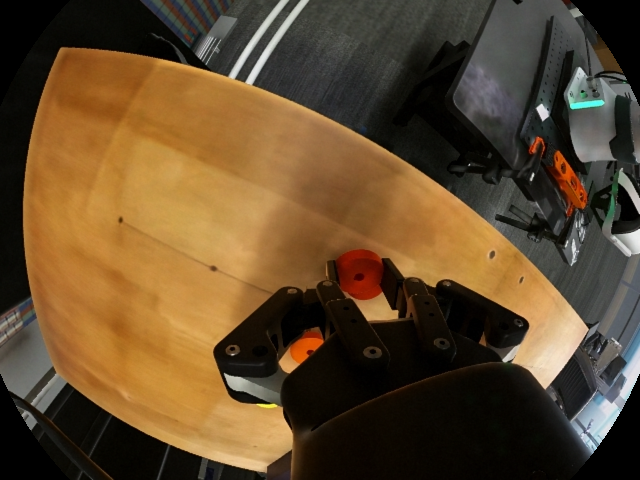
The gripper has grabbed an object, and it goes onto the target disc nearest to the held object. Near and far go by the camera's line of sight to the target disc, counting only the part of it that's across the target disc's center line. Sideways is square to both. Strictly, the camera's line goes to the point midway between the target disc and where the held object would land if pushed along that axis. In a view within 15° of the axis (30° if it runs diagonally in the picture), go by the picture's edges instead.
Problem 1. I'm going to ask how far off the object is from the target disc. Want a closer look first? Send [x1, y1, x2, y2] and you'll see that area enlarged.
[290, 170, 420, 300]
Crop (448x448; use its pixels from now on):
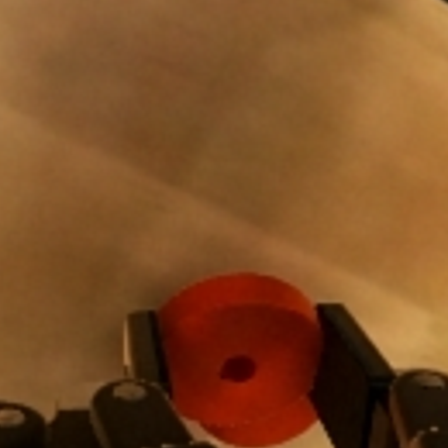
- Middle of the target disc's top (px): (266, 381)
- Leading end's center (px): (232, 337)
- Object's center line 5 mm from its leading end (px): (235, 354)
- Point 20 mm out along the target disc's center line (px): (290, 424)
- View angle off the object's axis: 45.8°
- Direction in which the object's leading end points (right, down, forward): [-0.02, -0.62, 0.79]
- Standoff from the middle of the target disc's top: 9 mm
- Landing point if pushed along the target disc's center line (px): (223, 321)
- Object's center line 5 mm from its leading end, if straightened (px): (238, 347)
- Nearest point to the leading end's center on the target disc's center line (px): (276, 399)
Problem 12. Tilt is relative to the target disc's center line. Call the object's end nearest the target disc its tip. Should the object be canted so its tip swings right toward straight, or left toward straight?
Left
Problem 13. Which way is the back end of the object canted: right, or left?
It's canted left.
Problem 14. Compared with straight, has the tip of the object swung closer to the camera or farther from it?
closer
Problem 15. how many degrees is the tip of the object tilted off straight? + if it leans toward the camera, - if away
+16.7°
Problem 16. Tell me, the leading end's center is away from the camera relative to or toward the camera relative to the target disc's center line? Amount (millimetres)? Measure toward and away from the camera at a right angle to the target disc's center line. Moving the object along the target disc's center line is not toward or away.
19 mm toward
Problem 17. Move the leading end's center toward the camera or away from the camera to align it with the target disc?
Away
